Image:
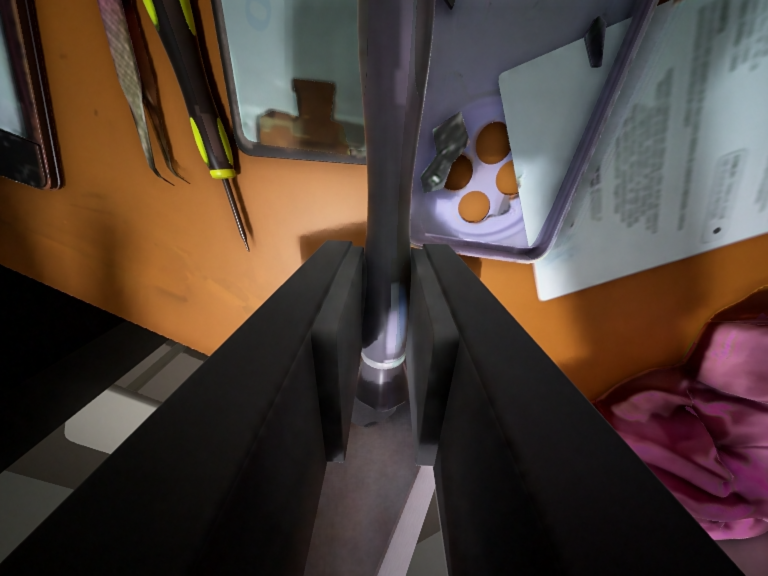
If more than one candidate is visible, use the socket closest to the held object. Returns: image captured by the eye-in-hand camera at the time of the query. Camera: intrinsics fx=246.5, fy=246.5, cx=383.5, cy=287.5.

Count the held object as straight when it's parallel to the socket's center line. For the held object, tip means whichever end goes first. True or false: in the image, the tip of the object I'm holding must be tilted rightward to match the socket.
True
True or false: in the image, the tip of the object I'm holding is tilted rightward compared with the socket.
False
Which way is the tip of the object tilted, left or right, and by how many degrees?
Left, 5 degrees
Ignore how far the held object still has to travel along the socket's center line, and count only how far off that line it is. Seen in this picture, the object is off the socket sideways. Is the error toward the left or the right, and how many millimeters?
Toward the right, 4.8 mm
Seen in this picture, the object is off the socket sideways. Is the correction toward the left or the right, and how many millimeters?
Toward the left, 4.8 mm
